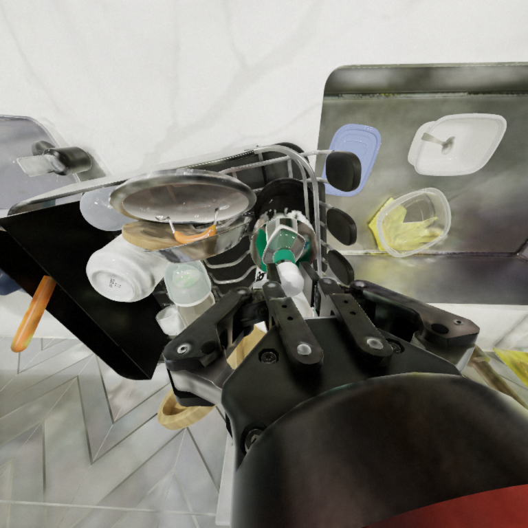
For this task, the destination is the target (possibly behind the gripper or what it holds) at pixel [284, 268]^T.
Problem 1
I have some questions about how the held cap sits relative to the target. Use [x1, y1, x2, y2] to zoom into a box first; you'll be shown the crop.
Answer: [240, 240, 340, 340]
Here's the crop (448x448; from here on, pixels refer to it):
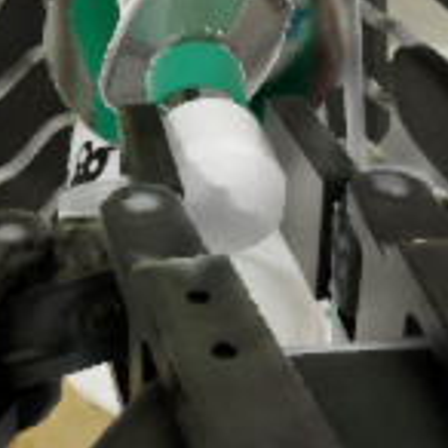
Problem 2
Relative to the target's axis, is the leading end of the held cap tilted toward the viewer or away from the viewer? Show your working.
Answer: If it were straight, the held cap would be seen about 37° from end-on
It's seen about 33° from end-on
Its tail end leans 37 - 33 = 4° toward the viewer, so its leading end points away from the viewer
Final answer: away
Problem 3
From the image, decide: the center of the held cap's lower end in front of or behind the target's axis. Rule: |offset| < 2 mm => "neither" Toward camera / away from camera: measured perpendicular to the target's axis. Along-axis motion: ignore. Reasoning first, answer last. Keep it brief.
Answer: Leading end at (204,151), target at (199,126)
Gap along the axis ≈ 6.5 mm
Pushed straight on, it lands at (203,131)
Its miss has a component of 5.9 px away from the viewer
Scale that way ≈ 4.11 px/mm
Offset = 5.9 / 4.11 = 1.4 mm
Final answer: neither
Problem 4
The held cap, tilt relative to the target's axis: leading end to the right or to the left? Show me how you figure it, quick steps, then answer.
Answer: Leading end at (204,151)
10 mm back along its center line: (215,180)
If it were straight, that would be at (207,185)
The difference has a component of 8.6 px to the right
At about 5.51 px/mm, that's 8.6 / 5.51 = 1.6 mm
Its tail end leans asin(1.6 / 10) = 9° that way, so its leading end points to the left
Final answer: left
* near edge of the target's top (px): (195,83)
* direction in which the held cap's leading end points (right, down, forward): [-0.10, -0.47, 0.88]
